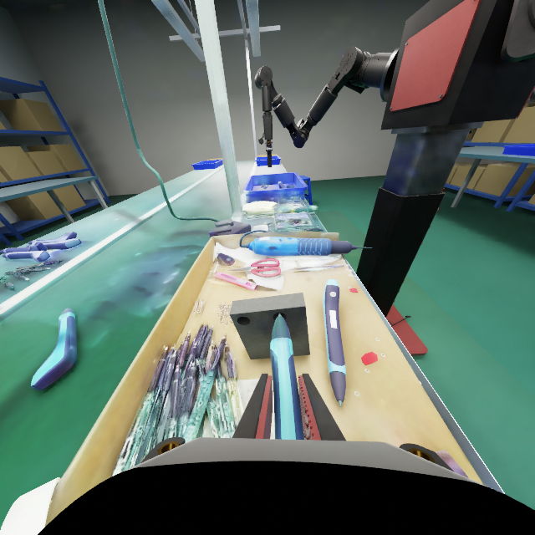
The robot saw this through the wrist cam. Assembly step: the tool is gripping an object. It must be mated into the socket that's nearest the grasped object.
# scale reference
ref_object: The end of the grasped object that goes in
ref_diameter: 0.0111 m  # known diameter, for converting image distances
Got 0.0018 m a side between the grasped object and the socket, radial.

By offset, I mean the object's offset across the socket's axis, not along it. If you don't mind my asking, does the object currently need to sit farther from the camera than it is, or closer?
farther
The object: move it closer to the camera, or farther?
Farther
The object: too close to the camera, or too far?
Too close
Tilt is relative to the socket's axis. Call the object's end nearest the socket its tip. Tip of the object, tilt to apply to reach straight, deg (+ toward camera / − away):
-4°
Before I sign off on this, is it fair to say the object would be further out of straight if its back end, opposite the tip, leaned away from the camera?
Yes
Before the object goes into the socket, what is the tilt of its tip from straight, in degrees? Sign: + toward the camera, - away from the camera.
+4°
